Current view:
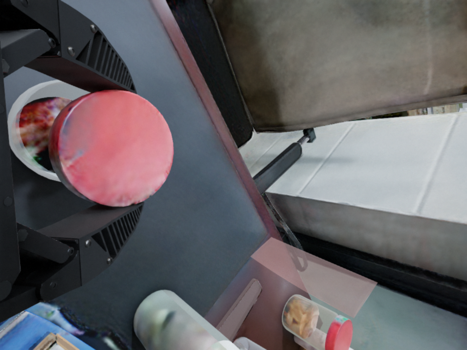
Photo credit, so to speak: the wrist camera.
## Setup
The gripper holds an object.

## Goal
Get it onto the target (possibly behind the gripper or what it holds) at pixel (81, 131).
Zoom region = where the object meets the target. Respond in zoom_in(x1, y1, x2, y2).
zoom_in(0, 0, 290, 290)
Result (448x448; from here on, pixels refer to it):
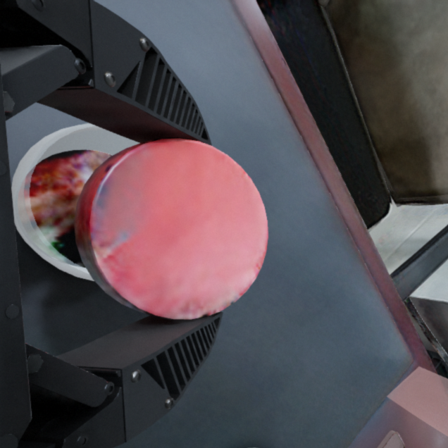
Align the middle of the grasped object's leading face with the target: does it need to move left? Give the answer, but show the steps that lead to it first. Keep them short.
Leading end at (176, 230), target at (125, 202)
Gap along the axis ≈ 9.7 mm
Pushed straight on, it lands at (169, 230)
Its miss has a component of 42.2 px right
Scale that way ≈ 2.64 px/mm
Offset = 42.2 / 2.64 = 16.0 mm
Final answer: yes
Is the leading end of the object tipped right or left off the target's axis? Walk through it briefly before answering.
Leading end at (176, 230)
10 mm back along its center line: (187, 231)
If it were straight, that would be at (184, 231)
The difference has a component of 3.5 px right
At about 2.62 px/mm, that's 3.5 / 2.62 = 1.3 mm
Its back end leans asin(1.3 / 10) = 7° that way, so its leading end points left
Final answer: left
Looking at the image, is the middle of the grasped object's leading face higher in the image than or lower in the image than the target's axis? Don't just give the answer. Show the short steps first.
Leading end at (176, 230), target at (125, 202)
Gap along the axis ≈ 9.7 mm
Pushed straight on, it lands at (169, 230)
Its miss has a component of 27.5 px toward the bottom of the picture
Scale that way ≈ 2.41 px/mm
Offset = 27.5 / 2.41 = 11.4 mm
Final answer: lower
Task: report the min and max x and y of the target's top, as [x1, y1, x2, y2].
[24, 121, 203, 279]
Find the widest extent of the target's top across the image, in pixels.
182
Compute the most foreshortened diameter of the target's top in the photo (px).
154
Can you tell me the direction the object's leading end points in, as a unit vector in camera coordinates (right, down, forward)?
[-0.76, -0.07, 0.65]
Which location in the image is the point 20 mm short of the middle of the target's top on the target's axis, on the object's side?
(137, 199)
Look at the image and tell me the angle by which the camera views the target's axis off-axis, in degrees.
11
